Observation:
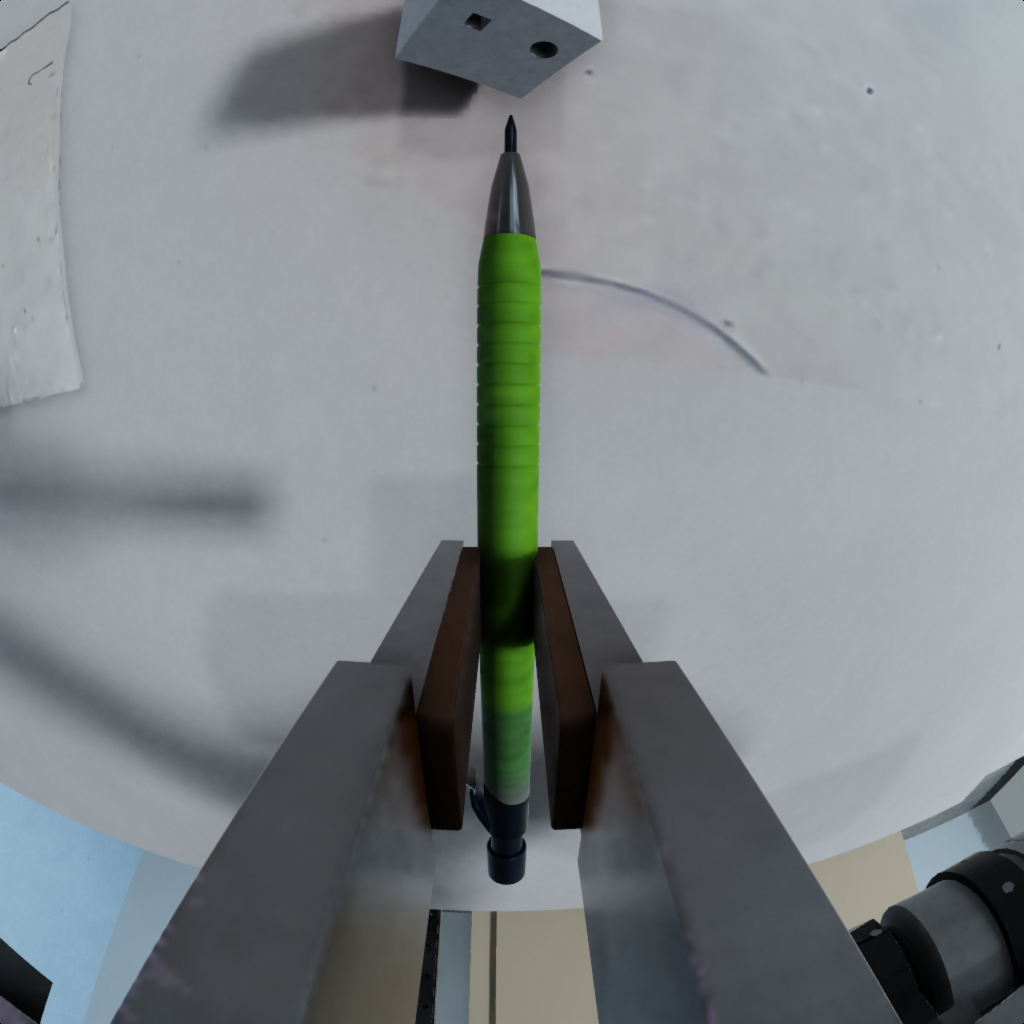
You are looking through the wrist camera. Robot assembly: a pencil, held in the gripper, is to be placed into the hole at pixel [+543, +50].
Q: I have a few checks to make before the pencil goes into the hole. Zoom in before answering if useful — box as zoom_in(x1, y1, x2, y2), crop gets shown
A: zoom_in(340, 0, 630, 290)
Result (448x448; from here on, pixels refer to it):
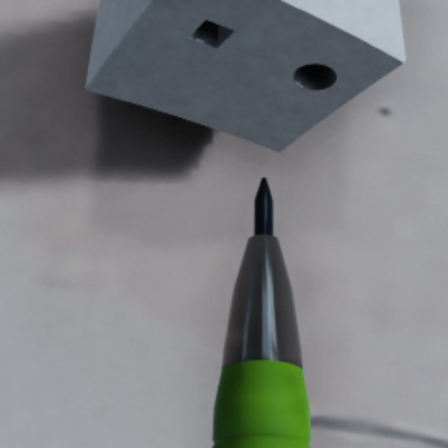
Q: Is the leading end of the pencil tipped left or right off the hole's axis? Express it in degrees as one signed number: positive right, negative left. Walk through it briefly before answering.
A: Leading end at [264, 178]
20 mm back along its center line: [261, 344]
If it were straight, that would be at [262, 337]
The difference has a component of 2.2 px left
At about 10.26 px/mm, that's 2.2 / 10.26 = 0.2 mm
Its tail end leans asin(0.2 / 20) = 1° that way, so its leading end points right
=> 1
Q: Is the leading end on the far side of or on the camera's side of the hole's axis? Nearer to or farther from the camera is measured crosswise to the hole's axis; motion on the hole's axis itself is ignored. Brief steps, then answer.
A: Leading end at [264, 178], hole at [314, 77]
Gap along the axis ≈ 18.4 mm
Pushed straight in, it lands at [265, 65]
Its miss has a component of 12.2 px towards the camera
Scale that way ≈ 5.31 px/mm
Offset = 12.2 / 5.31 = 2.3 mm
=> camera's side
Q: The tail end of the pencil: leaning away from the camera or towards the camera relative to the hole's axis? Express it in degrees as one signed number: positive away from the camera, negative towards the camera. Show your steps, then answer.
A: Leading end at [264, 178]
20 mm back along its center line: [261, 344]
If it were straight, that would be at [262, 337]
The difference has a component of 7.6 px away from the camera
At about 4.02 px/mm, that's 7.6 / 4.02 = 1.9 mm
Its tail end leans asin(1.9 / 20) = 5° that way, so its leading end points towards the camera
=> 5
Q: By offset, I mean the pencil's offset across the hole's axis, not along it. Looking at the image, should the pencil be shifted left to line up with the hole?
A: No
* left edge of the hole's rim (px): [292, 77]
